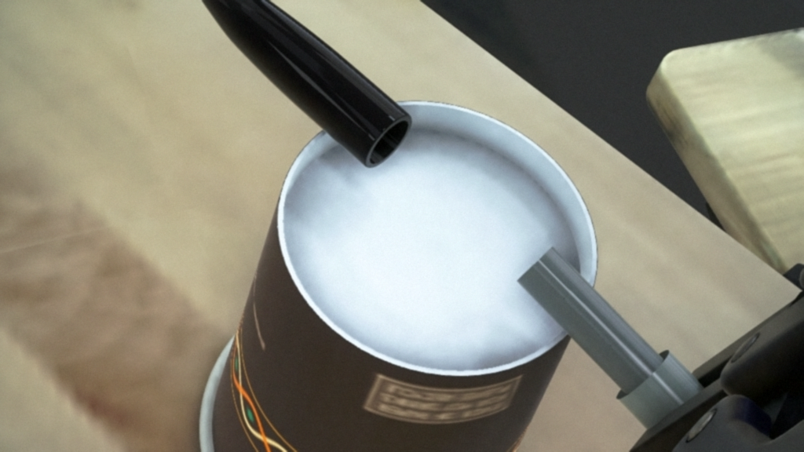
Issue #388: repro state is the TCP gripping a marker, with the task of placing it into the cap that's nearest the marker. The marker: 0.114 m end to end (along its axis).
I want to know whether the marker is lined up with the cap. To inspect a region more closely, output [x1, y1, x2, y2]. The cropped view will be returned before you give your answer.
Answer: [290, 0, 700, 410]
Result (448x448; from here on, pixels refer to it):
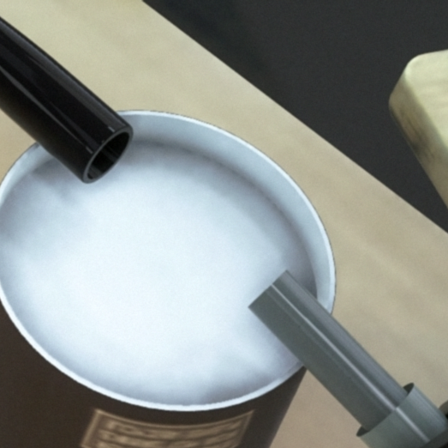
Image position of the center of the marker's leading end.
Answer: (266, 288)
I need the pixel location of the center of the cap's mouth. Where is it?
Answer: (108, 155)
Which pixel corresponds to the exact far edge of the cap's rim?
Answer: (115, 161)
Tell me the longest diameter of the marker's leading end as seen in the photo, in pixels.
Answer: 55 px
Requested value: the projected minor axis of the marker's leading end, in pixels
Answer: 0 px
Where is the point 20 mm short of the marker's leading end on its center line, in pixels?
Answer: (354, 378)
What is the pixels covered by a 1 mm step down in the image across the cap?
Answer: 5.8
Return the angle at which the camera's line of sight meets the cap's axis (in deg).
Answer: 71°
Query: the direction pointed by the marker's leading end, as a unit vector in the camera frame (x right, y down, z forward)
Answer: [-0.69, -0.72, 0.12]
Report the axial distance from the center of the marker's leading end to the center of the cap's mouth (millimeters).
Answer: 35.4 mm
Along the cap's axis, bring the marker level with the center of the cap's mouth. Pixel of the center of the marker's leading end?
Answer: (111, 152)
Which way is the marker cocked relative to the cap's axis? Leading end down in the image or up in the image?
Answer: up
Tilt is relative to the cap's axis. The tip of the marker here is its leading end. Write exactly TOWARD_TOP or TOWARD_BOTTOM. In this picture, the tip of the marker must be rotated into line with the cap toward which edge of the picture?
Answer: TOWARD_BOTTOM
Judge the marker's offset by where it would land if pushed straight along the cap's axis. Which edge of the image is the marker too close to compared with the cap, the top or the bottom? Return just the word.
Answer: top
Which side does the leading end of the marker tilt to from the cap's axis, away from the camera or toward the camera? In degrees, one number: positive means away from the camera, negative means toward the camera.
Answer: -7
